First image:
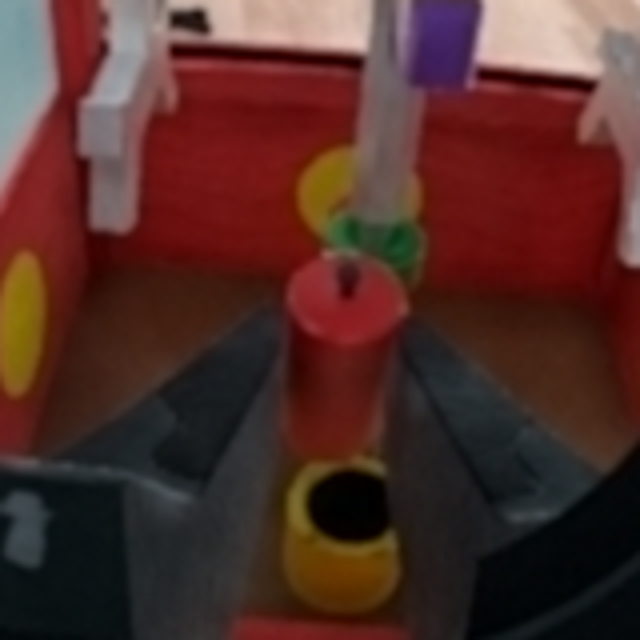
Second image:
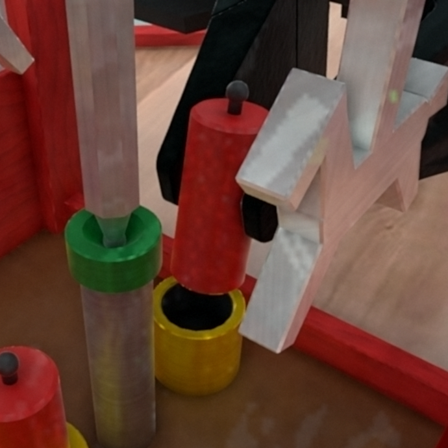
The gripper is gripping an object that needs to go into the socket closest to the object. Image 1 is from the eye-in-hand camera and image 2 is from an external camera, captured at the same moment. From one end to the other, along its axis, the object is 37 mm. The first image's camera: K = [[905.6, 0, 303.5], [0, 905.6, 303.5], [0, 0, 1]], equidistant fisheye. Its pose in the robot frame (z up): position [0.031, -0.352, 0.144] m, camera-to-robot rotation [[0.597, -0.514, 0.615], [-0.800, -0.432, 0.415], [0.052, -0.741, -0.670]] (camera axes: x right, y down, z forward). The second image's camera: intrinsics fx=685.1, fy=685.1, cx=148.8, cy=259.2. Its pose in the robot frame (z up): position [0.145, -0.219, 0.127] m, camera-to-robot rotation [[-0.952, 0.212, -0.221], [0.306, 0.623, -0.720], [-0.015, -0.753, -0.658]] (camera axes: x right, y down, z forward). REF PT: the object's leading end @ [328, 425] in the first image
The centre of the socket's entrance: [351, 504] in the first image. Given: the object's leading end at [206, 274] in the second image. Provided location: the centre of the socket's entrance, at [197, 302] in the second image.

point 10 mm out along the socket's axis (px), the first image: [357, 466]
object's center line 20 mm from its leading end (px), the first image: [339, 349]
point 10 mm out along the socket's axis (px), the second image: [198, 267]
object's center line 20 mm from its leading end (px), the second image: [222, 179]
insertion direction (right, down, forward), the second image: [0.01, 0.75, 0.66]
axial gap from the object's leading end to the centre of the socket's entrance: 1.38 cm
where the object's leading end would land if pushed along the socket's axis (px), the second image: [204, 325]
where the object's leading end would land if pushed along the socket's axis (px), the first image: [322, 480]
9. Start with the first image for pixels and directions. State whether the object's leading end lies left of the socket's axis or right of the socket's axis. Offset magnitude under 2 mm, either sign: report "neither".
left
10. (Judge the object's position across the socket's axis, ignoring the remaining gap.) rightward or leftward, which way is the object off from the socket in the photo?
leftward
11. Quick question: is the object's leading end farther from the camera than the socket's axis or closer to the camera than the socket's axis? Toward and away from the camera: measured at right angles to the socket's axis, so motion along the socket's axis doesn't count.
farther
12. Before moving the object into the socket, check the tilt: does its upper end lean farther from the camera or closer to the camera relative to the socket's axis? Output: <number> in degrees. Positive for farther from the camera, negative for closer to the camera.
-10
